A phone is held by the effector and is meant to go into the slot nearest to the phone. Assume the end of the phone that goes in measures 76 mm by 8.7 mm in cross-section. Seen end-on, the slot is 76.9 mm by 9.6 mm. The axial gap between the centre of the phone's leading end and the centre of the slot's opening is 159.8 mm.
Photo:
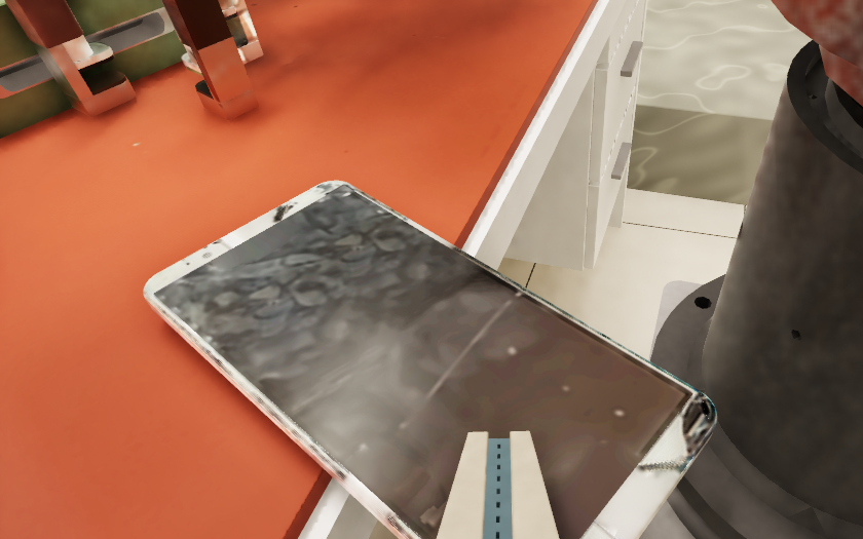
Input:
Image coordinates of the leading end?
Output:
(247, 232)

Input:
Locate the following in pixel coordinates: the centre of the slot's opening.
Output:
(87, 50)

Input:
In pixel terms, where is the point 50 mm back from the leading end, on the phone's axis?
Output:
(342, 302)

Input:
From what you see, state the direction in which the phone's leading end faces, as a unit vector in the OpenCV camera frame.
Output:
[-0.77, -0.49, 0.42]

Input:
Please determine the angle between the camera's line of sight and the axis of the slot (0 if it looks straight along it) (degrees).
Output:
24.3°

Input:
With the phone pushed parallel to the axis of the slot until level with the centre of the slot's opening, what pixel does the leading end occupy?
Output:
(31, 103)

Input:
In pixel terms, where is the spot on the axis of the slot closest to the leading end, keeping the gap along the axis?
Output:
(313, 157)

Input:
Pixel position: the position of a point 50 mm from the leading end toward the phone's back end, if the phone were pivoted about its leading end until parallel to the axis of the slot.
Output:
(348, 293)

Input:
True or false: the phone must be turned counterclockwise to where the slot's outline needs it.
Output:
True

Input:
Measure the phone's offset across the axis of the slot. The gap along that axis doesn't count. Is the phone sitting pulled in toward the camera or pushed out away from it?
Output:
Pulled in toward the camera, 9 mm.

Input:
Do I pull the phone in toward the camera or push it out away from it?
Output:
Push it out away from the camera, 9 mm.

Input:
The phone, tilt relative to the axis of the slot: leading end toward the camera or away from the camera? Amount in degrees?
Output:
Away, 0.3°

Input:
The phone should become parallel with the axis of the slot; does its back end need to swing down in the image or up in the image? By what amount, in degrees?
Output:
Up, 3.7°

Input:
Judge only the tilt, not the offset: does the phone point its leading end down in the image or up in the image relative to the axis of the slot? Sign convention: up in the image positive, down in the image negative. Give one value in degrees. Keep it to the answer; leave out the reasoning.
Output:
3.7
